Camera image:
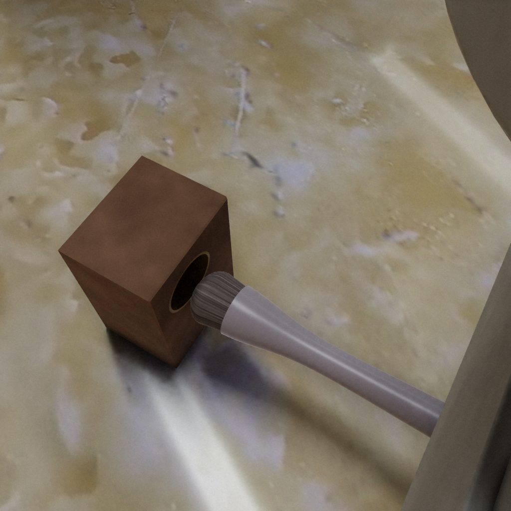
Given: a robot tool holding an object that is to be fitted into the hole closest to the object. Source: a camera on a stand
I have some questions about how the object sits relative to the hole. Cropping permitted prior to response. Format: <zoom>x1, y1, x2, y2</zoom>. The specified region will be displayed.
<zoom>90, 211, 390, 511</zoom>
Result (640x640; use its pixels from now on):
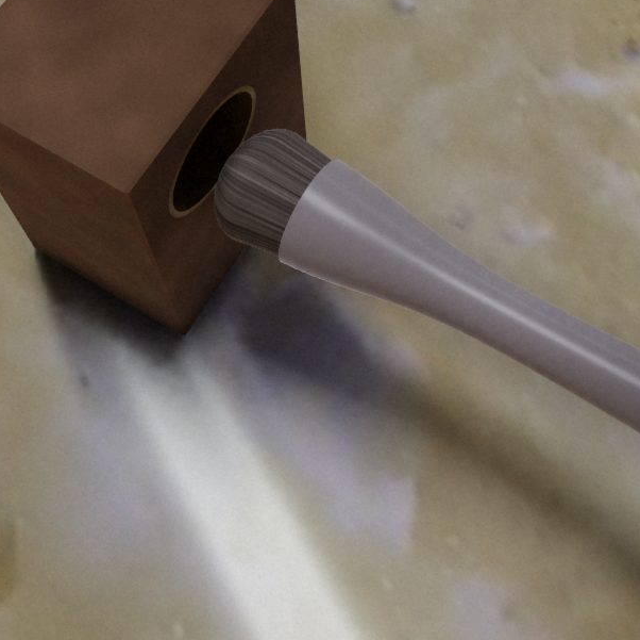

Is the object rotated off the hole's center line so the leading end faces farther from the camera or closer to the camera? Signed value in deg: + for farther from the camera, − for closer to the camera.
1.0

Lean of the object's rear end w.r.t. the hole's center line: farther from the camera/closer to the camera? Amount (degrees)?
Closer, 1.0°

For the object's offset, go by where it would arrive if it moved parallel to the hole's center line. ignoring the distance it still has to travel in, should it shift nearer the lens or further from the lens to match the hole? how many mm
nearer the lens, 1.6 mm

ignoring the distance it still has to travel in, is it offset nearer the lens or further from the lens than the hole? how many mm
further from the lens, 1.6 mm

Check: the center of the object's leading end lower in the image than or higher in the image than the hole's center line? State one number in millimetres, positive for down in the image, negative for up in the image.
0.8

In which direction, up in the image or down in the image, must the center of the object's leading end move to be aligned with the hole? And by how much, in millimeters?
Up, 0.8 mm
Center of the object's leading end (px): (228, 165)
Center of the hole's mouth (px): (213, 151)
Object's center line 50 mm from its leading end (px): (559, 346)
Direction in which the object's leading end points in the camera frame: [-0.86, -0.44, 0.27]
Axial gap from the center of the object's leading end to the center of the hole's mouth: 2.3 mm
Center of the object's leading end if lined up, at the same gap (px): (227, 158)
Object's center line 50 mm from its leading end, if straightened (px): (559, 346)
